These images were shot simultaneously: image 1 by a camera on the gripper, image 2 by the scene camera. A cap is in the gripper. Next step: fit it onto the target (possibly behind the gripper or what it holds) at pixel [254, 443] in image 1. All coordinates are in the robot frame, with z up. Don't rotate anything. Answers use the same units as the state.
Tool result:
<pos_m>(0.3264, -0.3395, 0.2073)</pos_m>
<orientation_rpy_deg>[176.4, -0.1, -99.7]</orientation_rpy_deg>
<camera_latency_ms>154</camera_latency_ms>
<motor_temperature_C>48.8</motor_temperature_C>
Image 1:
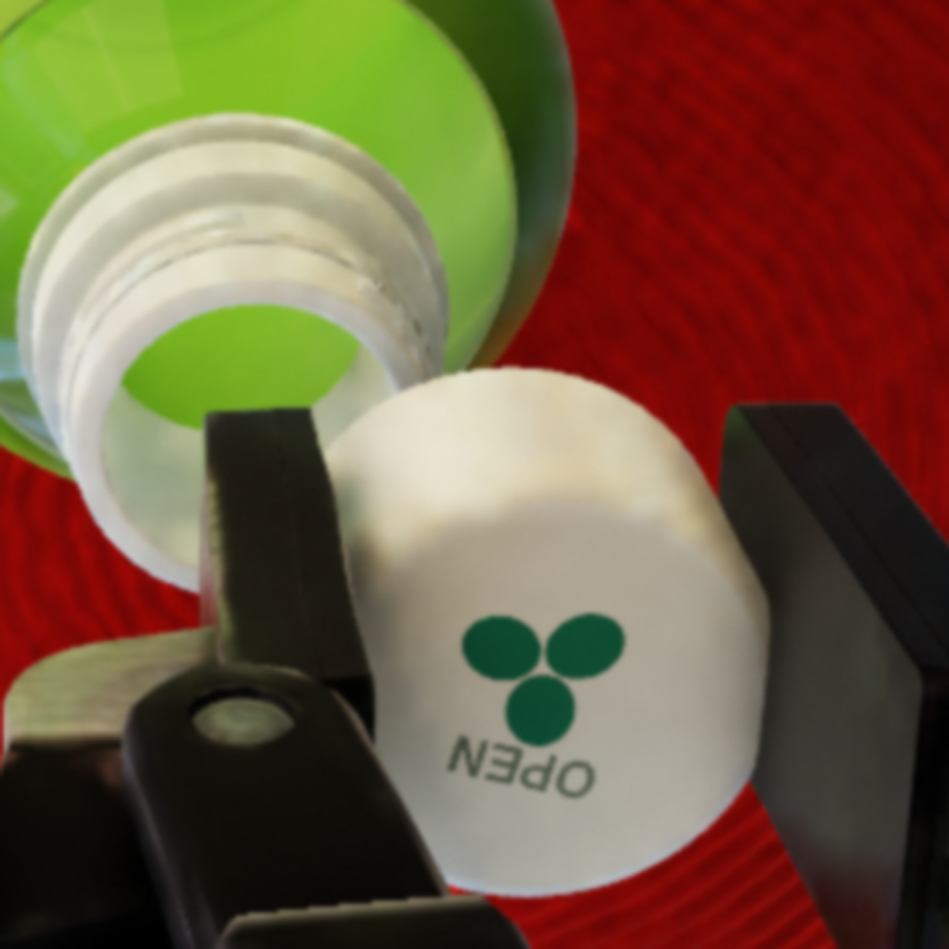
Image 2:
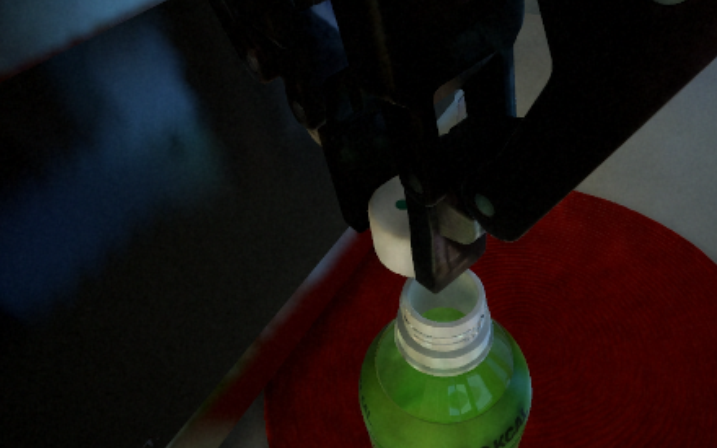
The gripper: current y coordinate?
-0.3395
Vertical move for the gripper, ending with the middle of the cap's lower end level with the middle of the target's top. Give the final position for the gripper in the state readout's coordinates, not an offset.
(0.3264, -0.3395, 0.2018)
